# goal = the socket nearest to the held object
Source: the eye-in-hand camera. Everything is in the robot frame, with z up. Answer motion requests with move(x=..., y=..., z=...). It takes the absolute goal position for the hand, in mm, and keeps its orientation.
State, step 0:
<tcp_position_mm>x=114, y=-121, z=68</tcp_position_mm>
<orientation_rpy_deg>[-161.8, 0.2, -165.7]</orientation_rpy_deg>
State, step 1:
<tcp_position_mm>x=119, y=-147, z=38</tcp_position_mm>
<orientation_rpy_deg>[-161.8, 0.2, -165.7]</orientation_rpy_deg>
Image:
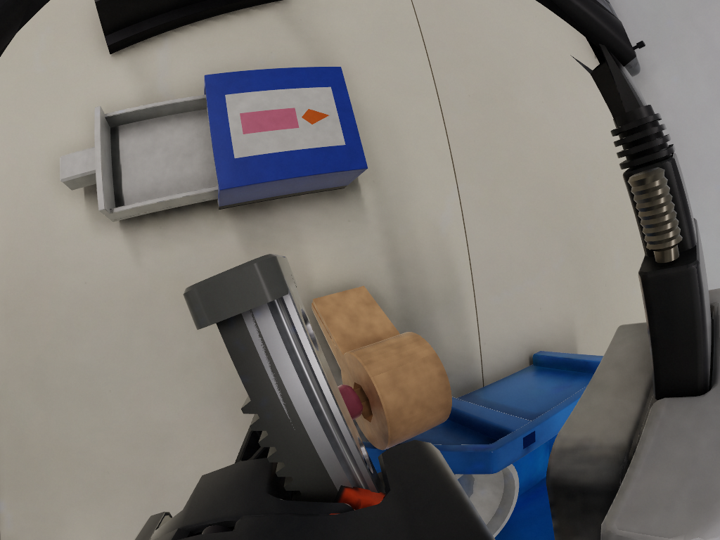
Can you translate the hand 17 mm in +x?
move(x=136, y=-147, z=38)
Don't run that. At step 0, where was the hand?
x=114, y=-121, z=68
